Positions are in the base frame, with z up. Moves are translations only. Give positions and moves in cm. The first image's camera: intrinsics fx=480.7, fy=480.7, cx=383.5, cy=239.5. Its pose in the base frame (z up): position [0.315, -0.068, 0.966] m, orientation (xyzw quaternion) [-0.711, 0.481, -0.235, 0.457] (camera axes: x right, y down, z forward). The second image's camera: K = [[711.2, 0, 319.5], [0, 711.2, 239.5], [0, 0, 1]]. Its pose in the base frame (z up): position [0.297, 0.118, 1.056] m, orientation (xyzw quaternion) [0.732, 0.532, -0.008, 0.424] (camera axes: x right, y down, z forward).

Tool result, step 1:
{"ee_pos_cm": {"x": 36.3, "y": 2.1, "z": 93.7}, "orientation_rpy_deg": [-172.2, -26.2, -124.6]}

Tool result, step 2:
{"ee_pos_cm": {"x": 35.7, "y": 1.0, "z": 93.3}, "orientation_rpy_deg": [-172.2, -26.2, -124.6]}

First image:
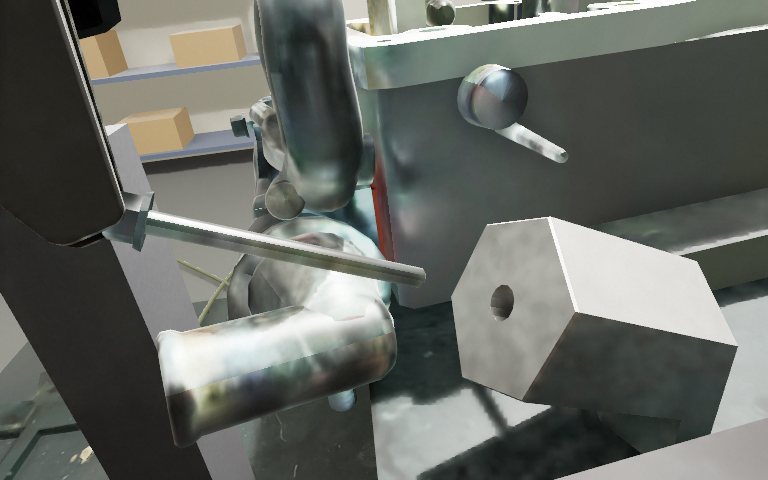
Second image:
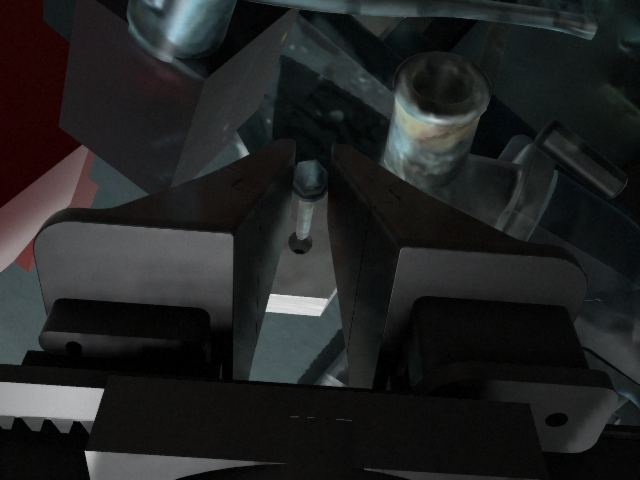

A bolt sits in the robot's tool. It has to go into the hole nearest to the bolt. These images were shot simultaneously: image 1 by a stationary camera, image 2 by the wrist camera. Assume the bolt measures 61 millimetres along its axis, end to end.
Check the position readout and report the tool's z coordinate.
93.3
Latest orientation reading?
[-172.2, -26.2, -124.6]
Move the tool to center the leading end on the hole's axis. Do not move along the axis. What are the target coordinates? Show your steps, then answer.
Now at {"x": 35.7, "y": 1.0, "z": 93.3}
Move by {"x": -0.1, "y": 0.0, "z": -0.1}
x: 35.7 - 0.1 = 35.6
y: 1.0 + 0.0 = 1.0
z: 93.3 - 0.1 = 93.2
Final answer: {"x": 35.6, "y": 1.0, "z": 93.2}
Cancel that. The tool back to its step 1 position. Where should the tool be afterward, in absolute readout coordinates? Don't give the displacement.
{"x": 36.3, "y": 2.1, "z": 93.7}
